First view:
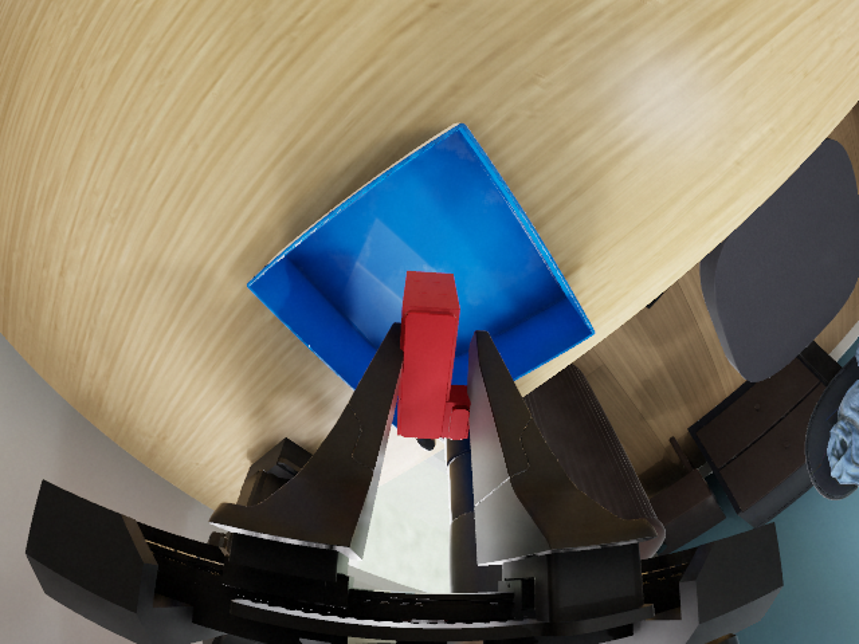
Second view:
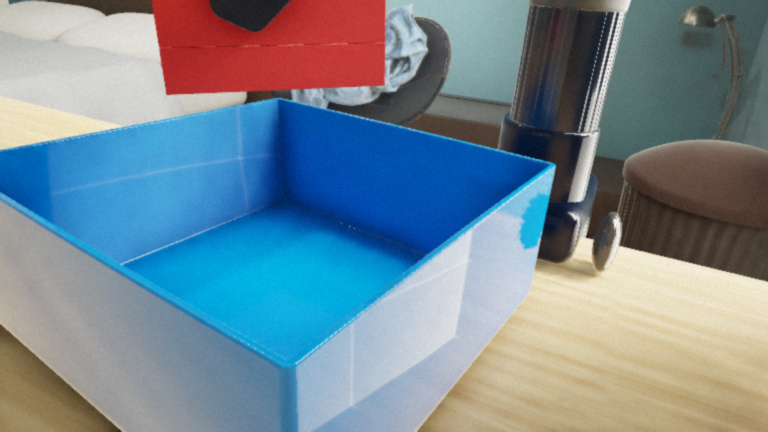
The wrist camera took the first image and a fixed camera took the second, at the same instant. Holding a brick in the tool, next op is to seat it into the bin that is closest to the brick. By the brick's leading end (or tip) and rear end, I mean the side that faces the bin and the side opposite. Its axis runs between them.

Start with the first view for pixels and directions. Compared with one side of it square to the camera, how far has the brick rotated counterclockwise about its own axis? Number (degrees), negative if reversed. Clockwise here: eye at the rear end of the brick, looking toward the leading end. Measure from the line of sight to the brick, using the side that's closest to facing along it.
-4

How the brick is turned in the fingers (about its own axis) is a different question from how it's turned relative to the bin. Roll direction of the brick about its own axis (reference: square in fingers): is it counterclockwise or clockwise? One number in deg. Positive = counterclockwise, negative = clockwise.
3

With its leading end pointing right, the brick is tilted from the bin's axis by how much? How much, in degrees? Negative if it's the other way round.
0

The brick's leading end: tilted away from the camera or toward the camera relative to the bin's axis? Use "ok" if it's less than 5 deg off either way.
ok
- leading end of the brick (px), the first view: [425, 334]
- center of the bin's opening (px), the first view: [426, 309]
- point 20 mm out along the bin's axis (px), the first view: [426, 335]
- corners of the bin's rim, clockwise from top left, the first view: [250, 285], [456, 118], [592, 332], [407, 436]
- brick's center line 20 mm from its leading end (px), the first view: [425, 363]
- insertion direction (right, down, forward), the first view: [-0.01, -0.50, 0.87]
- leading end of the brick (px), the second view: [277, 83]
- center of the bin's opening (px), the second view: [280, 162]
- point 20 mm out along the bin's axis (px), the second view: [278, 81]
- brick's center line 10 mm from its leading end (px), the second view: [274, 38]
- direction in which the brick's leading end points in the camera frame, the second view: [-0.01, 0.91, 0.42]
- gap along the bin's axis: 20 mm
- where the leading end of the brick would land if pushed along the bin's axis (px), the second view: [278, 163]
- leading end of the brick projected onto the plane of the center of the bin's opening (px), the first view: [425, 308]

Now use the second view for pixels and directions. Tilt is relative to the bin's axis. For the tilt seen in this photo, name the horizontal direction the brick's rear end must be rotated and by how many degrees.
Right, 3°
